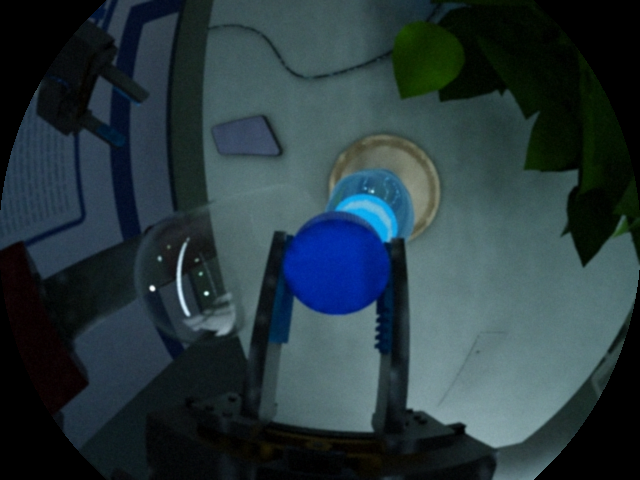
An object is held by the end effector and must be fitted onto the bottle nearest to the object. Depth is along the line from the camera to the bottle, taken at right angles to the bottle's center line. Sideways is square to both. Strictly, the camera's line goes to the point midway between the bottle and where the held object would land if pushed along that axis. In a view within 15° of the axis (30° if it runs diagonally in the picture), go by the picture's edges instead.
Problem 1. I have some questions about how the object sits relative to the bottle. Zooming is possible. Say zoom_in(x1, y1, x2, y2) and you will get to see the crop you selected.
zoom_in(270, 180, 410, 320)
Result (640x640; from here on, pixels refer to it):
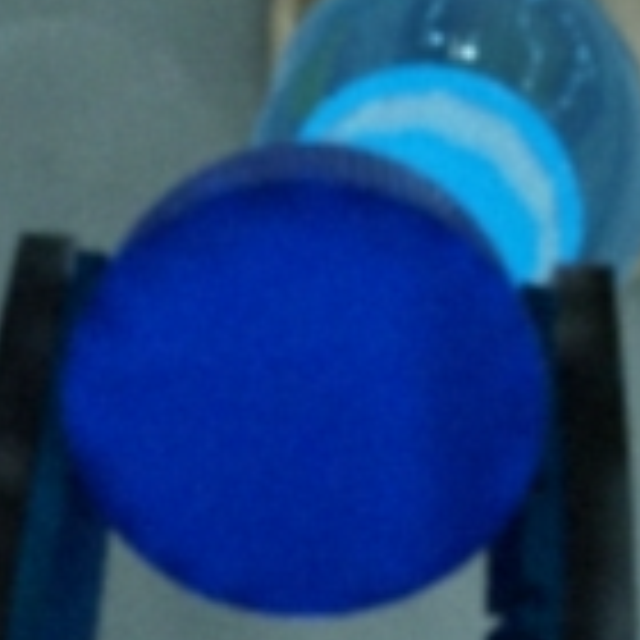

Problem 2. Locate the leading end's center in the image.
(309, 338)

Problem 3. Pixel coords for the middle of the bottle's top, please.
(403, 265)

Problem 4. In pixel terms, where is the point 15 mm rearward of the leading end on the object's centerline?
(304, 402)

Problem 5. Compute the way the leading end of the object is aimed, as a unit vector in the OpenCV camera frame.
[0.10, -0.31, 0.94]

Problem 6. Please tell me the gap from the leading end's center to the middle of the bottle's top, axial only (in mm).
20.8

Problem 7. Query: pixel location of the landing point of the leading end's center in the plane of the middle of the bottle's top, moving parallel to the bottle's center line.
(352, 271)

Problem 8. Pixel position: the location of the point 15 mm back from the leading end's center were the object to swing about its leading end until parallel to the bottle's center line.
(267, 403)

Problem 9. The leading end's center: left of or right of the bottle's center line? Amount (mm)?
4.9 mm left

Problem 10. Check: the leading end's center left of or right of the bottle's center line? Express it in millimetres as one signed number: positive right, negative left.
-4.9

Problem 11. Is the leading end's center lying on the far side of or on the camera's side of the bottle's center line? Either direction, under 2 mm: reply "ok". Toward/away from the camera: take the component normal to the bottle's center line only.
far side

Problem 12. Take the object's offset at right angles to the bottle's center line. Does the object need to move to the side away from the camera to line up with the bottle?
No

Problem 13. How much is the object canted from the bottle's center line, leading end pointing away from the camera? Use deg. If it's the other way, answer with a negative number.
7
